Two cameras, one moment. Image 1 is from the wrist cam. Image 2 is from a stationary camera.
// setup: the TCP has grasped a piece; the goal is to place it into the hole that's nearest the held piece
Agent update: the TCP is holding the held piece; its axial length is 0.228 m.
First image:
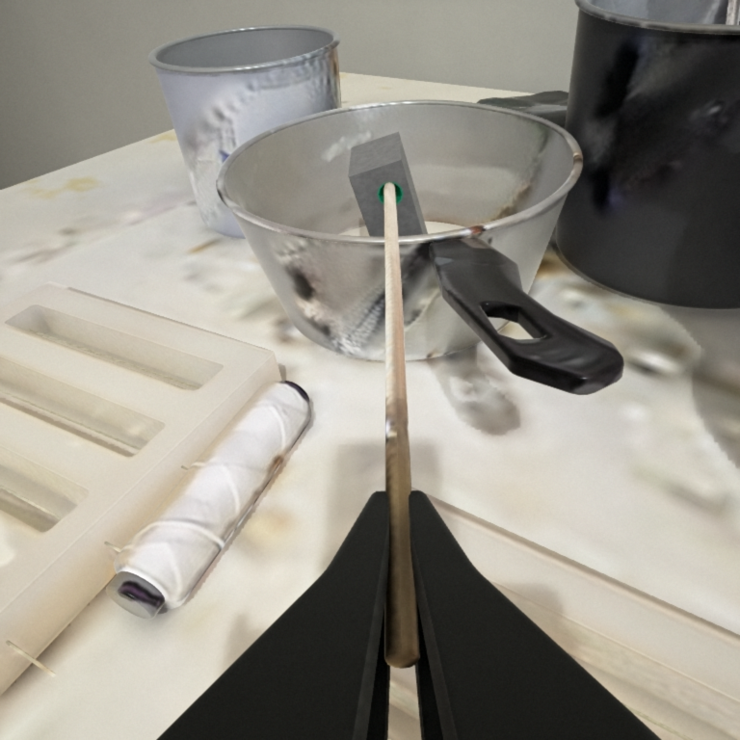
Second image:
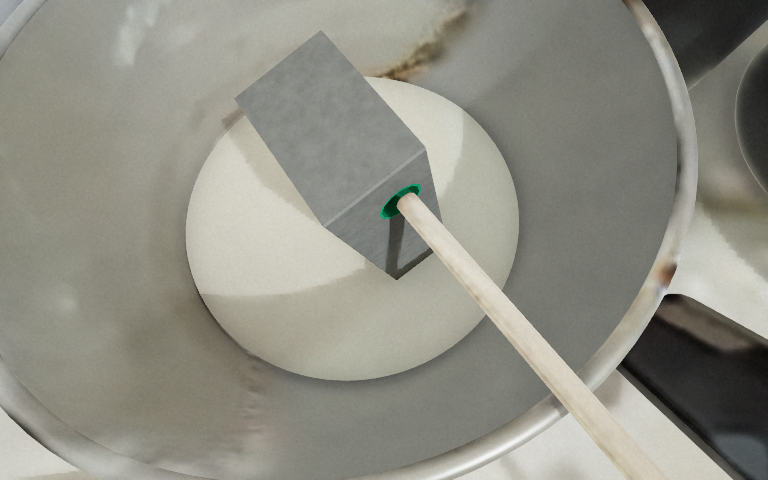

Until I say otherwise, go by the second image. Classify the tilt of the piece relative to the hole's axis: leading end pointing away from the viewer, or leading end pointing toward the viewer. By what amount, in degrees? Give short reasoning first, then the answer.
Leading end at (404, 199)
50 mm back along its center line: (574, 396)
If it were straight, that would be at (565, 397)
The difference has a component of 6.6 px toward the viewer
At about 1.64 px/mm, that's 6.6 / 1.64 = 4.0 mm
Its back end leans asin(4.0 / 50) = 5° that way, so its leading end points away from the viewer
Final answer: Away, 5 degrees

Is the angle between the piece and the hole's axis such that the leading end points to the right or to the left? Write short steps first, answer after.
Leading end at (404, 199)
50 mm back along its center line: (574, 396)
If it were straight, that would be at (565, 397)
The difference has a component of 7.5 px to the right
At about 5.68 px/mm, that's 7.5 / 5.68 = 1.3 mm
Its back end leans asin(1.3 / 50) = 1° that way, so its leading end points to the left
Final answer: Left

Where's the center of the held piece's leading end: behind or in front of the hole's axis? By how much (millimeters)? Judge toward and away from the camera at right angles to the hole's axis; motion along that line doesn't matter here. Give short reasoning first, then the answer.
The second image: leading end at (404, 199), hole at (400, 202)
The first image: leading end at (389, 187), hole at (390, 194)
Let g be the gap along the axis, d the offset away from the second image's camera, and s the offset to the right in the second image
s ≈ 1.1 mm
In the second image it looks 0.1 mm out along the axis: 0.93 g + 0.37 d = 0.1
In the first image it looks -3.0 mm out along the axis: 0.38 g + 0.87 d - 0.31 s = -3.0
Solving: g = 1.6 mm, d = -3.8 mm
Final answer: In front, 3.8 mm
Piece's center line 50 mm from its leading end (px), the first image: (390, 225)
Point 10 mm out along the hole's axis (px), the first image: (390, 202)
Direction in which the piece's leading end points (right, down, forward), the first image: [0.02, -0.57, 0.82]
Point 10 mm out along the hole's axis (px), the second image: (426, 233)
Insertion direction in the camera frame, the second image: [-0.57, -0.76, 0.32]
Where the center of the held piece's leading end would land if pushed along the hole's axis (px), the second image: (400, 194)
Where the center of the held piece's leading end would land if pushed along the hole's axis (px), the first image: (389, 186)

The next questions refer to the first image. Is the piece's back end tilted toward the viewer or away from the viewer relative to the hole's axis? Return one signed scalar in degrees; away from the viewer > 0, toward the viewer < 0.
-5

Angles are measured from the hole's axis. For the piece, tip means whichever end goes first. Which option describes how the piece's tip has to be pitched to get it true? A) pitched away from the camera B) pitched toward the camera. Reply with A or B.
B
